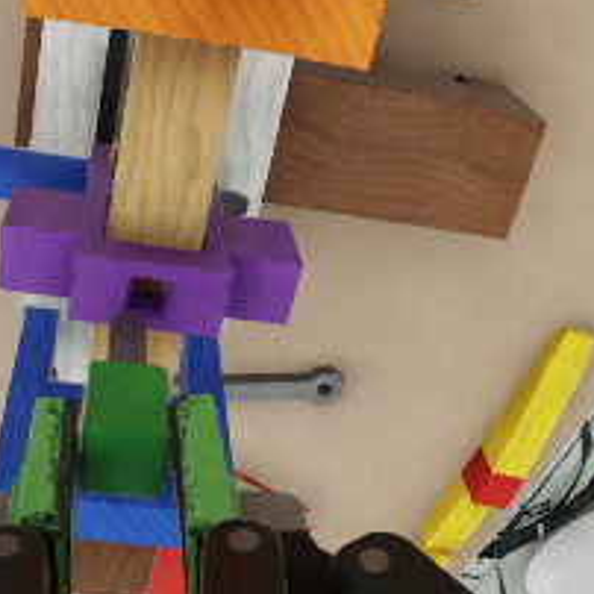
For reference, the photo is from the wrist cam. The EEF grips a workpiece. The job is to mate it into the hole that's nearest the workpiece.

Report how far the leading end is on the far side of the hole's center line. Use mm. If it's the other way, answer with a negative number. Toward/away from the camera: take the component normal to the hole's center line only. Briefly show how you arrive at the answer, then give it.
Leading end at [126, 323], hole at [148, 297]
Gap along the axis ≈ 1.1 mm
Pushed straight in, it lands at [126, 321]
Its miss has a component of 24.2 px away from the camera
Scale that way ≈ 3.62 px/mm
Offset = 24.2 / 3.62 = 6.7 mm
Answer: 6.7
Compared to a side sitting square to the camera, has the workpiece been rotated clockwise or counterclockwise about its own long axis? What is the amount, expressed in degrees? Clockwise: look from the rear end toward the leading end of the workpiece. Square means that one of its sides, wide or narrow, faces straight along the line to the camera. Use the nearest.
Clockwise, 5°
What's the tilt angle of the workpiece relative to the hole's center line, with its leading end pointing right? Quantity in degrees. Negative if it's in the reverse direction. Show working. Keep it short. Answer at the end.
Leading end at [126, 323]
50 mm back along its center line: [124, 460]
If it were straight, that would be at [120, 477]
The difference has a component of 3.7 px right
At about 5.5 px/mm, that's 3.7 / 5.5 = 0.7 mm
Its rear end leans asin(0.7 / 50) = 1° that way, so its leading end points left
Answer: -1
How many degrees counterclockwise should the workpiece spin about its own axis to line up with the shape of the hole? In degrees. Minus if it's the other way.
-2
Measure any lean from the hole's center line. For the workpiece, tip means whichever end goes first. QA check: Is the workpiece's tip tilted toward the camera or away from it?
The tip is tilted 5° away from the camera.
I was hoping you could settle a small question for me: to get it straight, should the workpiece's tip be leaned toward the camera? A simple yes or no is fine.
Yes
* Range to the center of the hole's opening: 19.0 cm
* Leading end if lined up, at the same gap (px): [148, 300]
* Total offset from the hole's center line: 8.3 mm
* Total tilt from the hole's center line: 5°
